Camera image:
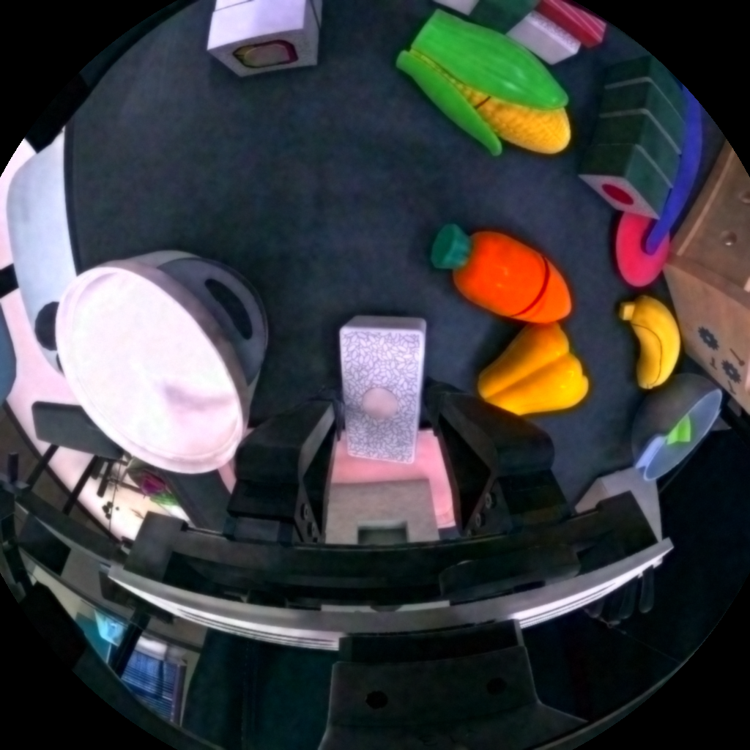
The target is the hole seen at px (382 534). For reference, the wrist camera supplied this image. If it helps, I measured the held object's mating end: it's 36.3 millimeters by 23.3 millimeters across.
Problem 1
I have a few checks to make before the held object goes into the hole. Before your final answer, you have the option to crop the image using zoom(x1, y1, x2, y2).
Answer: zoom(190, 280, 520, 610)
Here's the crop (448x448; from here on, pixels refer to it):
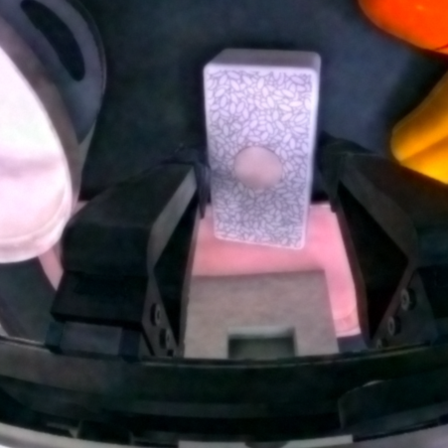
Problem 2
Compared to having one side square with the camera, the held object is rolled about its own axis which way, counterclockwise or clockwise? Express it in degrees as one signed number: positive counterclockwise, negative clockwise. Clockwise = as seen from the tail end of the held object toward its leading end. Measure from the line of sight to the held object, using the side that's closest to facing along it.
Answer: -10
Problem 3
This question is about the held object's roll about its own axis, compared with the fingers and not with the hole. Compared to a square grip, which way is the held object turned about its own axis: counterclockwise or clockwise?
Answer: clockwise
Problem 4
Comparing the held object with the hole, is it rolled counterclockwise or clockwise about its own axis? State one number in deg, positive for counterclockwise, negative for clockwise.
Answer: -13
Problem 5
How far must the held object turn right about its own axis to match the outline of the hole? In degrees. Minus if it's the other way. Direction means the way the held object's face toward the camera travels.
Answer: 13
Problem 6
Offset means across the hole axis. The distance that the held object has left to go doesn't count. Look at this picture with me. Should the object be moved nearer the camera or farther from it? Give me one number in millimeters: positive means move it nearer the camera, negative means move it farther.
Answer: +18.6 mm
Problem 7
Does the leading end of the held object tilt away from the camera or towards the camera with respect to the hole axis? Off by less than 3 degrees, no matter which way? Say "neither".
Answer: towards
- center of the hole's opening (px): (262, 345)
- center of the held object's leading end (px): (263, 228)
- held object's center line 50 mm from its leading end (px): (263, 115)
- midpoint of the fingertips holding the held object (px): (263, 142)
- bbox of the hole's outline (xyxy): [226, 324, 299, 367]
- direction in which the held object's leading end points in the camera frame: [0.02, 0.91, 0.42]
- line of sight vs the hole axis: 24 degrees
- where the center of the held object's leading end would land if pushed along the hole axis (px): (262, 316)
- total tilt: 10 degrees
